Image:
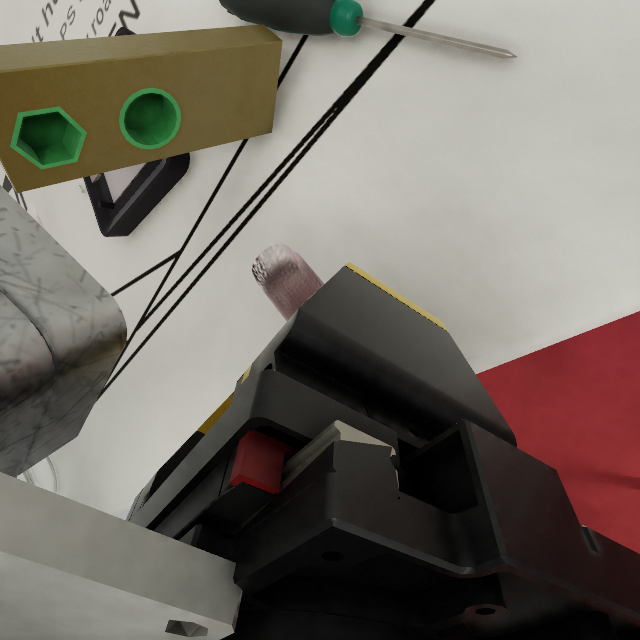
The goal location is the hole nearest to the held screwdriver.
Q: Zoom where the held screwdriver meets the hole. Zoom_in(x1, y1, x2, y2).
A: zoom_in(0, 30, 360, 390)
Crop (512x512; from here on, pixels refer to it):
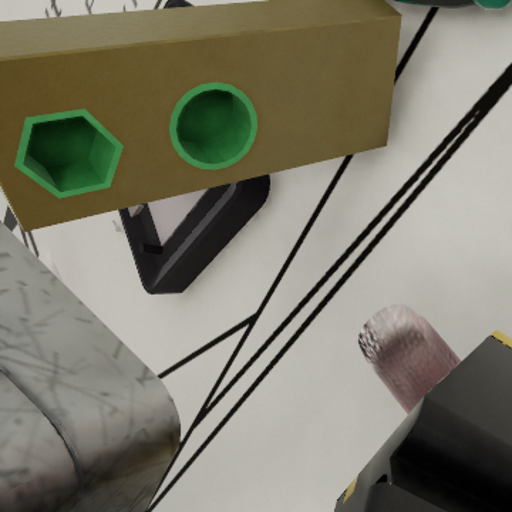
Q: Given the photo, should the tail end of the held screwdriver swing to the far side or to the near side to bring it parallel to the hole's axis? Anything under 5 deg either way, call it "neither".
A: near side
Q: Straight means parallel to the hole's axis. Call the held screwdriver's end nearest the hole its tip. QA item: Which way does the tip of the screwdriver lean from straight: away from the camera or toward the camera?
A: The tip leans 8° toward the camera.
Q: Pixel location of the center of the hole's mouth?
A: (215, 128)
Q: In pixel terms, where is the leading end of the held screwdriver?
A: (379, 320)
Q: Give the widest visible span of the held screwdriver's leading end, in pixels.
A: 59 px
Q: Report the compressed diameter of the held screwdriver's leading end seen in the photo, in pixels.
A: 24 px
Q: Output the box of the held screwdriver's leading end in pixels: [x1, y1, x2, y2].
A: [354, 298, 403, 341]
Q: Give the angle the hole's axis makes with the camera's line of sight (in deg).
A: 37 deg
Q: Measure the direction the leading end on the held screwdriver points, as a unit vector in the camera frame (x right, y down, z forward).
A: [-0.62, -0.75, 0.21]
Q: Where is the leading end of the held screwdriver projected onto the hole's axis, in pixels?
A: (379, 320)
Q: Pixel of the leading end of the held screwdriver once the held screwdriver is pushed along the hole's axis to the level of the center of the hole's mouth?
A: (215, 128)
